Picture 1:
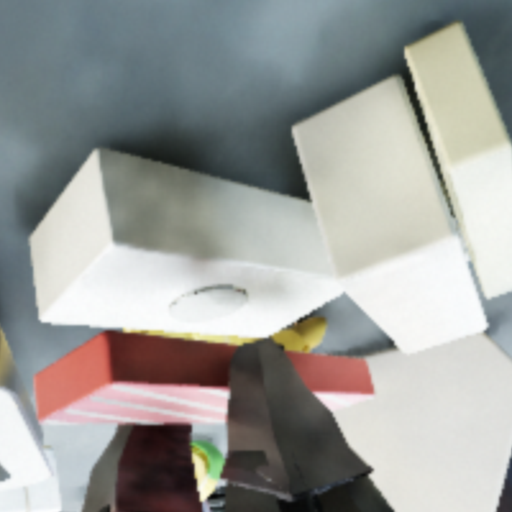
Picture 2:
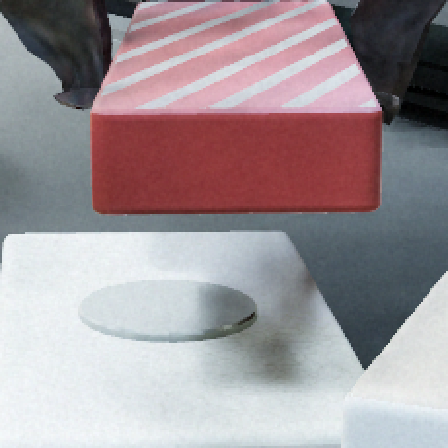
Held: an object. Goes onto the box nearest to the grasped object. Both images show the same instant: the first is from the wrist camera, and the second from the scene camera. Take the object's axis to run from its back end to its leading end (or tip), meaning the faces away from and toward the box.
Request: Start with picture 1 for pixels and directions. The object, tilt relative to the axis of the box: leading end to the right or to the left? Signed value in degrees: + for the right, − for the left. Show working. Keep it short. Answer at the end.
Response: Leading end at [221, 366]
10 mm back along its center line: [230, 412]
If it were straight, that would be at [231, 411]
The difference has a component of 0.9 px to the left
At about 4.86 px/mm, that's 0.9 / 4.86 = 0.2 mm
Its back end leans asin(0.2 / 10) = 1° that way, so its leading end points to the right
Answer: 1
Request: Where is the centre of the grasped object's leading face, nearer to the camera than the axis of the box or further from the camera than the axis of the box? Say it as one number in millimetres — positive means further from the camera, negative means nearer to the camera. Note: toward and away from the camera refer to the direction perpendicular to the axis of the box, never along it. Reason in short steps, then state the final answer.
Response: Picture 1: leading end at [221, 366], box at [209, 306]
Picture 2: leading end at [235, 128], box at [170, 304]
Let g be the gap along the axis, d the offset away from picture 1's camera, and s the offset to the right in picture 1
s ≈ -0.2 mm
In picture 1 it looks 12.7 mm out along the axis: 0.93 g + 0.37 d = 12.7
In picture 2 it looks 6.7 mm across the axis (right is positive): -0.7 d + 0.71 s = 6.7
Solving: g = 17.5 mm, d = -9.8 mm
Answer: -9.8
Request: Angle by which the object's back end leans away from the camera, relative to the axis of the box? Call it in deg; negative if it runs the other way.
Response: 1
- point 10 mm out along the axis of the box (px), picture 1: [218, 346]
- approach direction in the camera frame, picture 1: [-0.19, -0.93, 0.30]
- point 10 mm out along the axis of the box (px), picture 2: [171, 212]
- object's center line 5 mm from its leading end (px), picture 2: [235, 82]
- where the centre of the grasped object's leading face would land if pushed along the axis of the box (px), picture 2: [232, 286]
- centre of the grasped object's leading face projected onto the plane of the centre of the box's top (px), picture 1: [205, 290]
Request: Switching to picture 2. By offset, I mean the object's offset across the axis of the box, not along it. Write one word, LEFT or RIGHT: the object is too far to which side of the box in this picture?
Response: RIGHT
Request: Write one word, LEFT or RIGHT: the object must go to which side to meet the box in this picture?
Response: LEFT
